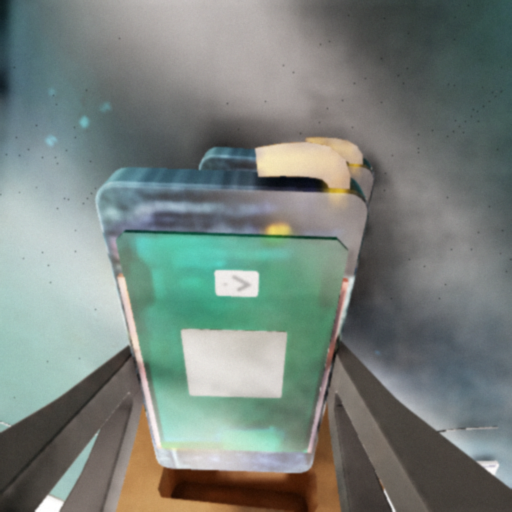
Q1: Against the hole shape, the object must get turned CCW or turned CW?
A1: CW

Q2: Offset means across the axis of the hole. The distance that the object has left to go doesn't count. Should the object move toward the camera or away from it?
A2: toward

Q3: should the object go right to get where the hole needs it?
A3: yes

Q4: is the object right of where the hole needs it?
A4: no

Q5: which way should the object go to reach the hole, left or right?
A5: right
